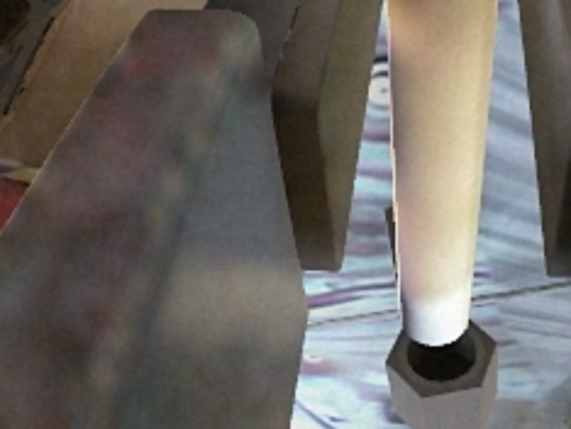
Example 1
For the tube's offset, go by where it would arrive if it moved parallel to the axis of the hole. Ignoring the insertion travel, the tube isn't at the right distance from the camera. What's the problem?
It's too far from the camera.
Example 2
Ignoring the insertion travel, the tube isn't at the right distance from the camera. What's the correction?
Bring it closer to the camera.
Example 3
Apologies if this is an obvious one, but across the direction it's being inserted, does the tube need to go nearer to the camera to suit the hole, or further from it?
nearer
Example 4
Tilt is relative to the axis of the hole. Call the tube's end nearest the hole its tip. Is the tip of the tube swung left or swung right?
It's swung left.
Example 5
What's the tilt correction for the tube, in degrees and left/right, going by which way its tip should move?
3° right
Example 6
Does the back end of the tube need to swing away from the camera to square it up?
Yes
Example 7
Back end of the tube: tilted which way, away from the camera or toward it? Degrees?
Toward the camera, 6°
